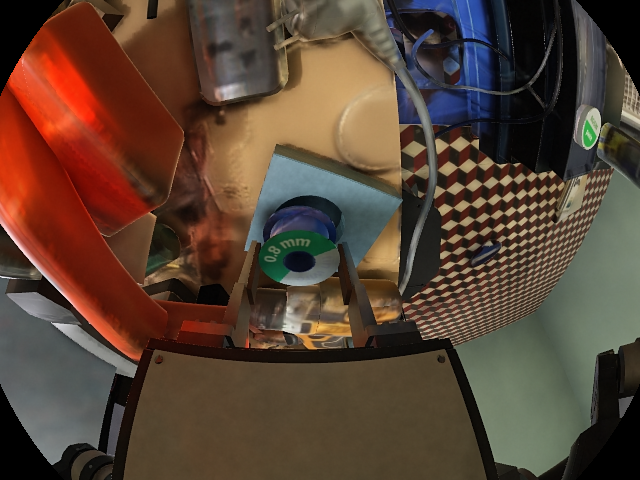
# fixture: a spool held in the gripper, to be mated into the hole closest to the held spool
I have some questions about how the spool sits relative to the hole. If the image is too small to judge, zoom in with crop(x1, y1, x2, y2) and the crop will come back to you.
crop(210, 130, 370, 290)
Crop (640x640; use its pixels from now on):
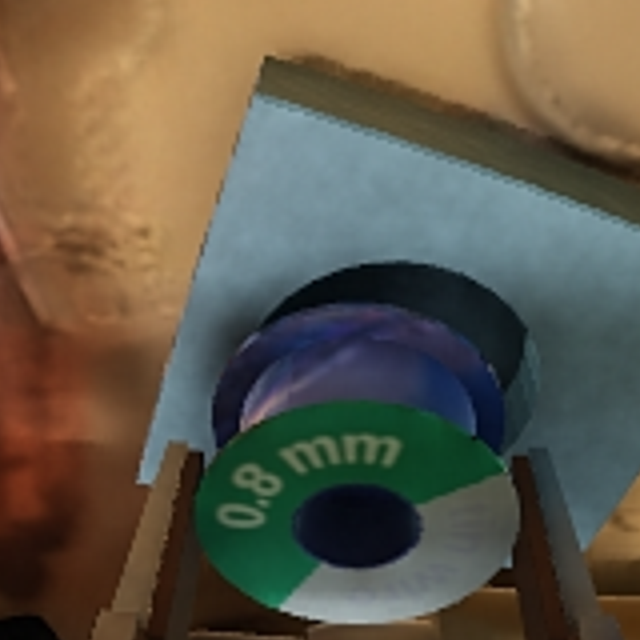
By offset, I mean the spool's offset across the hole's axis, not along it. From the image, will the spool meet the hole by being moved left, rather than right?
No
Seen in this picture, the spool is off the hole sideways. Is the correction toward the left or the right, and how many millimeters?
Toward the right, 6.7 mm
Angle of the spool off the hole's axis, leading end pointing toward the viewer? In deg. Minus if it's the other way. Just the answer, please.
3
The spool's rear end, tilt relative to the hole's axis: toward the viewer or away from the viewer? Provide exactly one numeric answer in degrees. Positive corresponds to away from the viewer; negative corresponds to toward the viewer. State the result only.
3
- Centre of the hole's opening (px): (391, 391)
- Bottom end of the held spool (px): (358, 422)
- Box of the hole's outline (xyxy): [242, 261, 538, 498]
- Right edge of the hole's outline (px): (539, 383)
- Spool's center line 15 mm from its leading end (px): (357, 478)
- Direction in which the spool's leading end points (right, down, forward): [-0.05, -0.69, 0.72]
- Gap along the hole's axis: 6.1 mm
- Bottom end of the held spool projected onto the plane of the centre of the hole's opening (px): (357, 402)
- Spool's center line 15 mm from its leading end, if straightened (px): (360, 475)
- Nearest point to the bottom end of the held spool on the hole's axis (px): (392, 410)
